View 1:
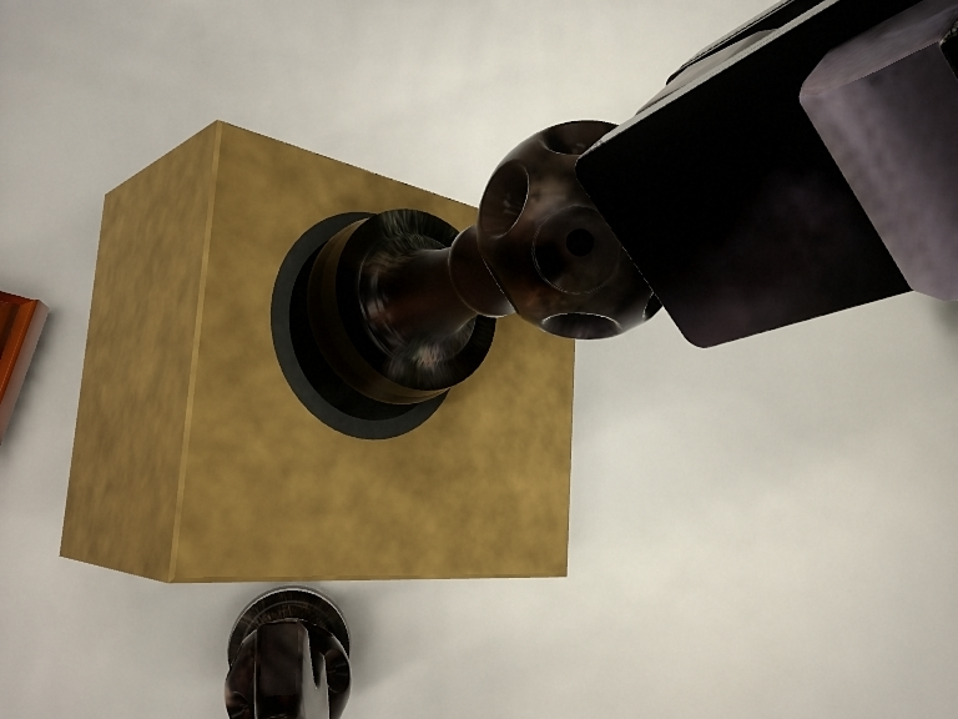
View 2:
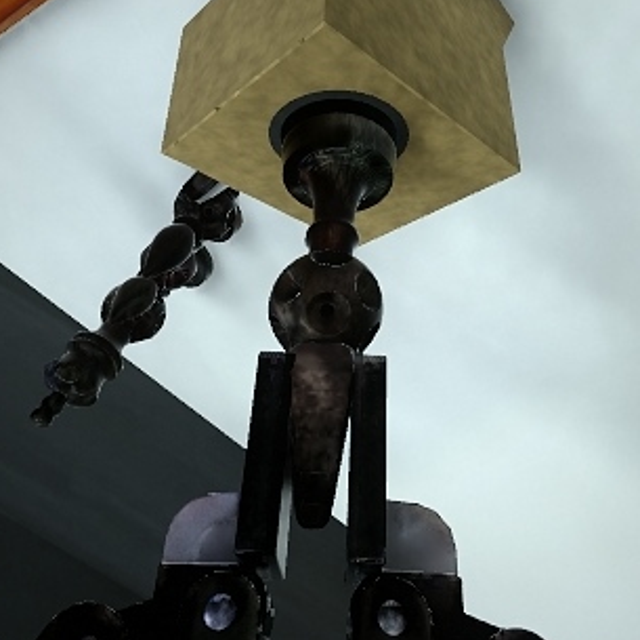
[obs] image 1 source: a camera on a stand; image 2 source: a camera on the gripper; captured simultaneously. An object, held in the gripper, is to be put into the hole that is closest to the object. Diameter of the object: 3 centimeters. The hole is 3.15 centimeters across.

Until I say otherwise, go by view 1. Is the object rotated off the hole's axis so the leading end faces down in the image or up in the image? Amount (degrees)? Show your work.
Leading end at [391, 312]
30 mm back along its center line: [502, 259]
If it were straight, that would be at [521, 283]
The difference has a component of 26.9 px up in the image
At about 7.53 px/mm, that's 26.9 / 7.53 = 3.6 mm
Its tail end leans asin(3.6 / 30) = 7° that way, so its leading end points down in the image
Final answer: down, 7°

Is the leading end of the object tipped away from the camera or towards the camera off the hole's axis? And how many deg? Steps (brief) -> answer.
Leading end at [391, 312]
30 mm back along its center line: [502, 259]
If it were straight, that would be at [521, 283]
The difference has a component of 12.2 px towards the camera
At about 5.34 px/mm, that's 12.2 / 5.34 = 2.3 mm
Its tail end leans asin(2.3 / 30) = 4° that way, so its leading end points away from the camera
Final answer: away, 4°

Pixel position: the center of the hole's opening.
[374, 325]

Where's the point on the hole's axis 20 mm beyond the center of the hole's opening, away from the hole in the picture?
[450, 309]

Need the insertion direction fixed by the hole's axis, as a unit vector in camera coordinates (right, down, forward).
[-0.66, 0.09, 0.75]

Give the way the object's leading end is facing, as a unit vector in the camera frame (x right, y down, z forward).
[-0.57, 0.19, 0.80]

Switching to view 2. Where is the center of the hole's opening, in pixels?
[338, 138]

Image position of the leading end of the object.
[338, 153]

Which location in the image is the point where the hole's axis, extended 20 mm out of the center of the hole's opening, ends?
[337, 201]

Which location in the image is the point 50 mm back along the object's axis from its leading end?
[331, 320]

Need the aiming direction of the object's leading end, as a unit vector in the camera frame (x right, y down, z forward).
[0.03, -0.80, 0.59]

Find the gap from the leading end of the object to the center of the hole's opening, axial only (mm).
6.2 mm

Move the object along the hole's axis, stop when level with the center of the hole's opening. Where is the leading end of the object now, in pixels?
[339, 134]

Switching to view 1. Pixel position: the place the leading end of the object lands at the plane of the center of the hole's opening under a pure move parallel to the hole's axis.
[369, 317]
